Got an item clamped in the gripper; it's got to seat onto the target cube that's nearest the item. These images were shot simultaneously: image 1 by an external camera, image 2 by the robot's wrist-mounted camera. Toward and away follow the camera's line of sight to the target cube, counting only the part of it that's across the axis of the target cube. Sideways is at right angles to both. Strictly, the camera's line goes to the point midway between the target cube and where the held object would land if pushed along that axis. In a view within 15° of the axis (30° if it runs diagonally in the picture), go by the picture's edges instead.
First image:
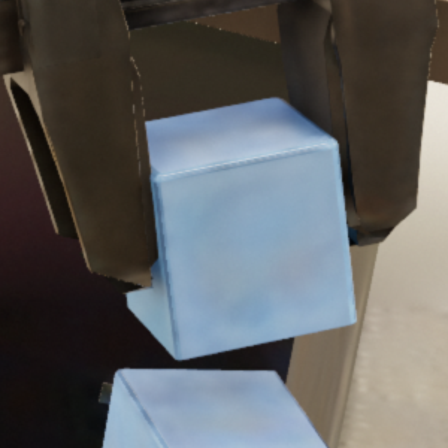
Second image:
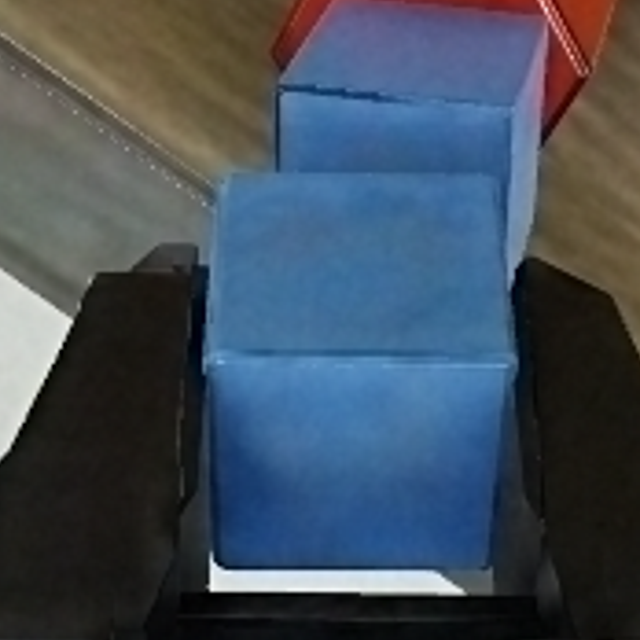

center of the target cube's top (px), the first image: (223, 409)
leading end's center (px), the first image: (240, 314)
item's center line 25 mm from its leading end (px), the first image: (223, 161)
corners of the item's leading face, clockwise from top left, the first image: (125, 305), (300, 269), (360, 323), (176, 361)
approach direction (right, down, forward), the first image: [-0.17, 0.91, 0.38]
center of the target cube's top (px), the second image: (388, 212)
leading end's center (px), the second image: (355, 283)
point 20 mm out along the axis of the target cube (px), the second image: (347, 296)
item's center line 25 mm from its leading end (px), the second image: (357, 440)
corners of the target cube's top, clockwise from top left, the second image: (270, 79), (515, 108), (499, 338), (271, 307)
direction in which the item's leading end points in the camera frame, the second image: [-0.03, -0.65, 0.76]
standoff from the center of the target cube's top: 16.3 mm
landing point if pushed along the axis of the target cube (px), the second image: (387, 215)
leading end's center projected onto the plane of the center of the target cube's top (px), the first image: (223, 407)

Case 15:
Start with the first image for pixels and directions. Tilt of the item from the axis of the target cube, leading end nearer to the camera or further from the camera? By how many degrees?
nearer, 3.1 degrees

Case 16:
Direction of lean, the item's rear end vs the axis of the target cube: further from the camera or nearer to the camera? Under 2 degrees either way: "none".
further

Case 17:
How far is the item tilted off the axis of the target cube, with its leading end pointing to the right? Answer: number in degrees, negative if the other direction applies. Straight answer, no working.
16.2

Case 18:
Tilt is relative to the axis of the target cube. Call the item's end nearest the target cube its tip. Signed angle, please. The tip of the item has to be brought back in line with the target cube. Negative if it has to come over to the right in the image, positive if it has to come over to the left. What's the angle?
16.2°

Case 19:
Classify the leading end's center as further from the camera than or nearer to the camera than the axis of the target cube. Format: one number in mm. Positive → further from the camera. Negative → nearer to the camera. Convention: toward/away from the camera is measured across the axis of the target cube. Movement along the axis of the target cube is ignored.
0.4

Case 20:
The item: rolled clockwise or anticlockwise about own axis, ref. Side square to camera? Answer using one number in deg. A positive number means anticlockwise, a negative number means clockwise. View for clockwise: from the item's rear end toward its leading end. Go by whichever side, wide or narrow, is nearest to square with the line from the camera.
14.8
